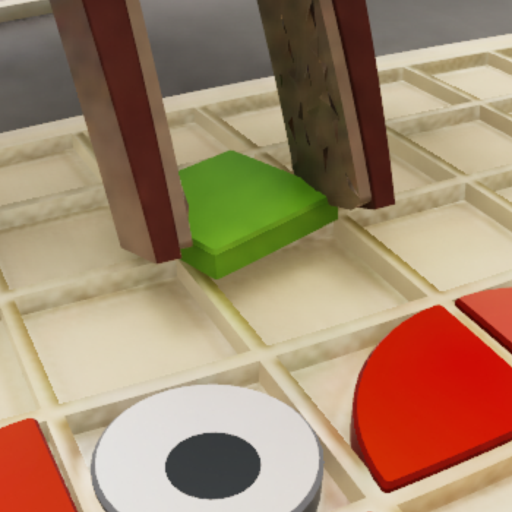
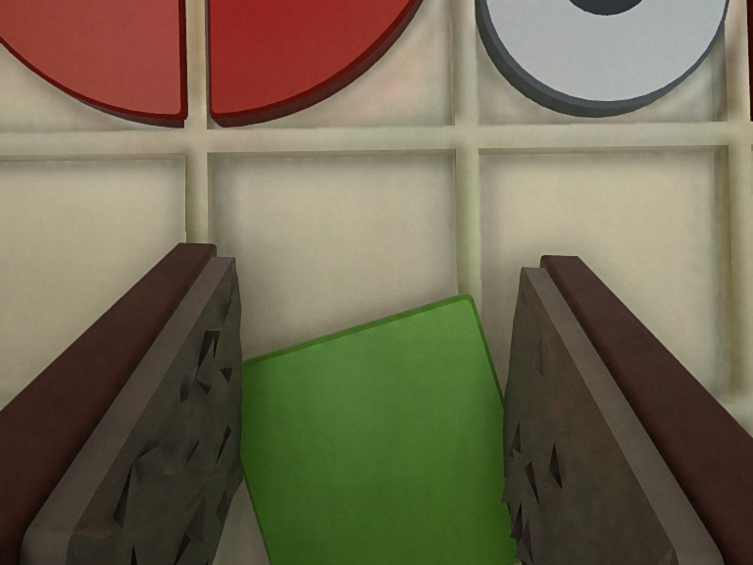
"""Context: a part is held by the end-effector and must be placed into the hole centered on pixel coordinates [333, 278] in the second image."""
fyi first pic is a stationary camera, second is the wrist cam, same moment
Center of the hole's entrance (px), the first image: (305, 273)
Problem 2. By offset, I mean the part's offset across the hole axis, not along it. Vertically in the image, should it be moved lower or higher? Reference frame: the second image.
Higher
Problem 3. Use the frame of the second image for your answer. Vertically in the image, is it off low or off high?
Low
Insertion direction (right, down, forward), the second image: [0.02, 0.03, 1.00]
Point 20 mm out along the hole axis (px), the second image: (313, 270)
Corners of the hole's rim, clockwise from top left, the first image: (189, 253), (334, 215), (429, 296), (266, 346)
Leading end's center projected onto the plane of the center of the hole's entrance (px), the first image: (226, 229)
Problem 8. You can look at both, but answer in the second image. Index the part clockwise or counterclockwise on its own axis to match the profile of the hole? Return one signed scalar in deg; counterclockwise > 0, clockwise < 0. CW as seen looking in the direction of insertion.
-16
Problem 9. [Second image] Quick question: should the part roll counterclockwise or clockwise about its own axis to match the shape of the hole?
Clockwise
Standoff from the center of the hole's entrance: 1.7 mm
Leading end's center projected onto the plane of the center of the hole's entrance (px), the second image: (381, 449)
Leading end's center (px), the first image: (225, 219)
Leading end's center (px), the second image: (380, 453)
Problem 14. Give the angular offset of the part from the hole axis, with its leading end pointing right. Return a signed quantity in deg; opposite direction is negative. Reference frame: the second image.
-1
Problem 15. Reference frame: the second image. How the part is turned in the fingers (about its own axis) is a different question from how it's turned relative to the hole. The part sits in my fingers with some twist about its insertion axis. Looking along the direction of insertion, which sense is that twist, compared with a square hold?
Counterclockwise
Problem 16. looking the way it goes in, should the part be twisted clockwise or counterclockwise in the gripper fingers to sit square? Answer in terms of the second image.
clockwise
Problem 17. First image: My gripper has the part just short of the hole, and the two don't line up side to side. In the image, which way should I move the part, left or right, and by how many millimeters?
Right, 12.2 mm
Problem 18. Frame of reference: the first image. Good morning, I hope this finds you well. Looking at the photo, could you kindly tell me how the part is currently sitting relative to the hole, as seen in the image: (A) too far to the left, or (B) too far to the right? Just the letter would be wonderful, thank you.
A
